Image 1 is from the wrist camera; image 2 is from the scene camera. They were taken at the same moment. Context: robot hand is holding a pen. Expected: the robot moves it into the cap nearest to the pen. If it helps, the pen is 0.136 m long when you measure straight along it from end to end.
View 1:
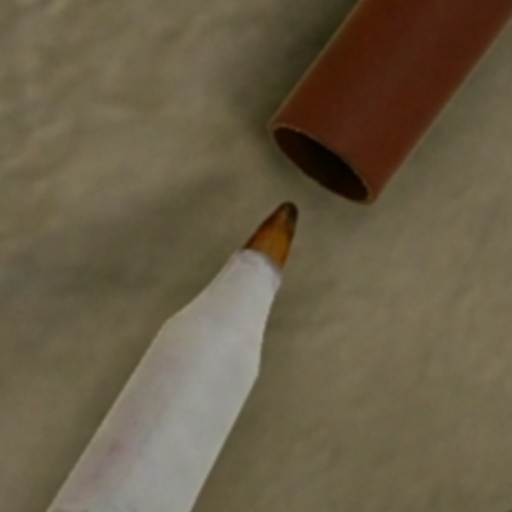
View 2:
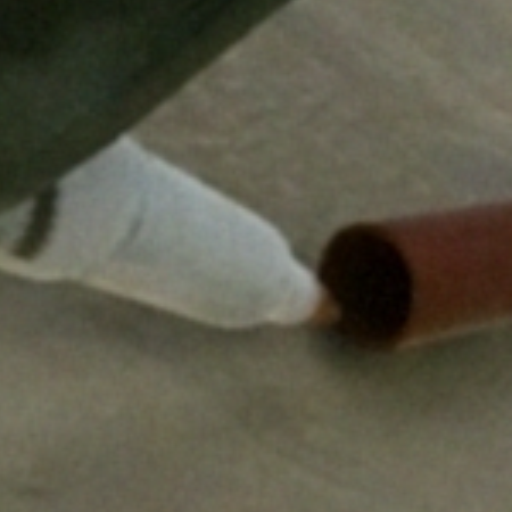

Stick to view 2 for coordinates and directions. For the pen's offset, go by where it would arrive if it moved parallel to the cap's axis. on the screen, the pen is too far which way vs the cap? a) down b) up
a
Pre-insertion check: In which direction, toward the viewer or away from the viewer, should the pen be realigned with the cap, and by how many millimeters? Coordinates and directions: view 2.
Toward the viewer, 1.0 mm
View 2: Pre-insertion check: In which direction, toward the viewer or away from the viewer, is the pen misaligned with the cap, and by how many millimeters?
Away from the viewer, 1.0 mm
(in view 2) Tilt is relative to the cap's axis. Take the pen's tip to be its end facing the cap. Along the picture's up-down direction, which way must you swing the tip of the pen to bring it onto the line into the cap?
Upward
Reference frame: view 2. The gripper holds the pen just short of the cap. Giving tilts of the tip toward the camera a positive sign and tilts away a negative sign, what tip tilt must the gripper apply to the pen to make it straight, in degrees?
+20°
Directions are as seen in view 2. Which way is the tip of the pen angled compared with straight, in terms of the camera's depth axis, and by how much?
Away from the camera, 20°
